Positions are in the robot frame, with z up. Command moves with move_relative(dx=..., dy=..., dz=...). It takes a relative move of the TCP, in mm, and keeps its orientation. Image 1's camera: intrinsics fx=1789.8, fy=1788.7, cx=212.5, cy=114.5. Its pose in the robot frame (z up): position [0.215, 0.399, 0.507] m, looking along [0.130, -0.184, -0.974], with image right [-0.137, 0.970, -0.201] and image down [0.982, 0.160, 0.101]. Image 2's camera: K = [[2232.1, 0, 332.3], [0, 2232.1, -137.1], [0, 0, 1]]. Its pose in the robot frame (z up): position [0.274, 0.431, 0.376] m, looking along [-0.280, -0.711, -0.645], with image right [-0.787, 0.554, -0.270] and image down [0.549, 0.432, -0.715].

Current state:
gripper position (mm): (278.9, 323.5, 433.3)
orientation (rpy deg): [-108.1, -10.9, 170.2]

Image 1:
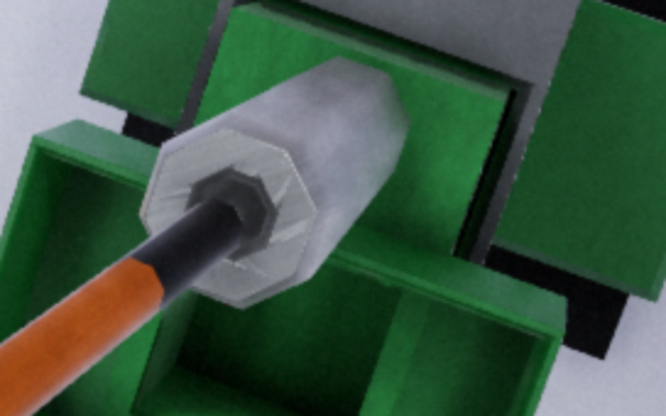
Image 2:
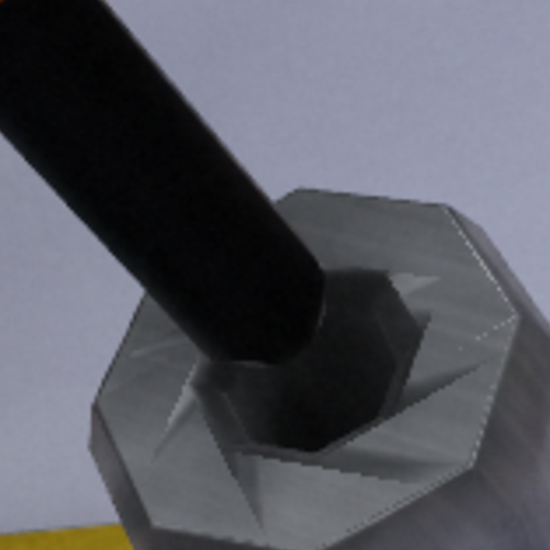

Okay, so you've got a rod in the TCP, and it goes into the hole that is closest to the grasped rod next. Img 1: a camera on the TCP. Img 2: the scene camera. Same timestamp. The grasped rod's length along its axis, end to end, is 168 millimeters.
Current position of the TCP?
(278.9, 323.5, 433.3)
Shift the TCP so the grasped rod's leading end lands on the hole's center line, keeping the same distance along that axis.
move_relative(dx=-0.2, dy=0.1, dz=0.0)
